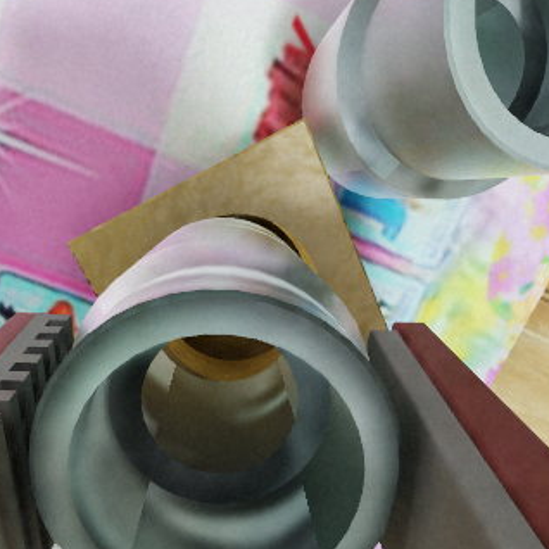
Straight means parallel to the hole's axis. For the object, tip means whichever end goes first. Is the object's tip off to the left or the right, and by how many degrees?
The right, 2°
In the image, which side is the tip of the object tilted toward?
Right
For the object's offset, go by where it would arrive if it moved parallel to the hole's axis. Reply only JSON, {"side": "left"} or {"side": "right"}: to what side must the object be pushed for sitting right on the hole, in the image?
{"side": "right"}
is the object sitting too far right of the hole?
no
